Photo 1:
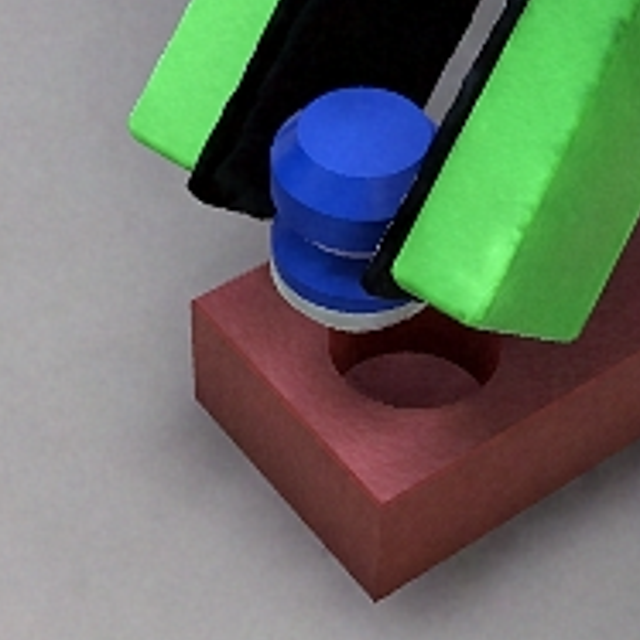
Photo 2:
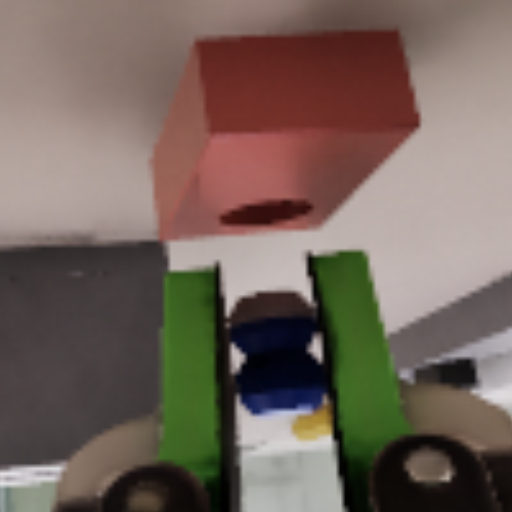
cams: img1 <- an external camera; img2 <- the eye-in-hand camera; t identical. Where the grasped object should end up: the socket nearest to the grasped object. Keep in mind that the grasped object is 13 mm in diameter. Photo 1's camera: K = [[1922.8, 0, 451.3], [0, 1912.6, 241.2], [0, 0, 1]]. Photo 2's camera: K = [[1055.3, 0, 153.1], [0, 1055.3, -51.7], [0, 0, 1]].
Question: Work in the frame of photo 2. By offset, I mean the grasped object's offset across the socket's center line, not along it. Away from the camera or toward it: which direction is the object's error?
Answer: Away from the camera.
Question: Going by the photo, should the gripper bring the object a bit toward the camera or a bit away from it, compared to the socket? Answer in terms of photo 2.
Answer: A bit toward the camera, 6.1 mm.
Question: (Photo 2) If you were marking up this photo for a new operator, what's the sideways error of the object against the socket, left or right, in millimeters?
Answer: Left, 1.5 mm
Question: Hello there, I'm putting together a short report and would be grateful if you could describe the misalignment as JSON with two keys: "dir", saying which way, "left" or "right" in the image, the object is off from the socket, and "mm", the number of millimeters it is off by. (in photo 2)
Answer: {"dir": "left", "mm": 1.5}
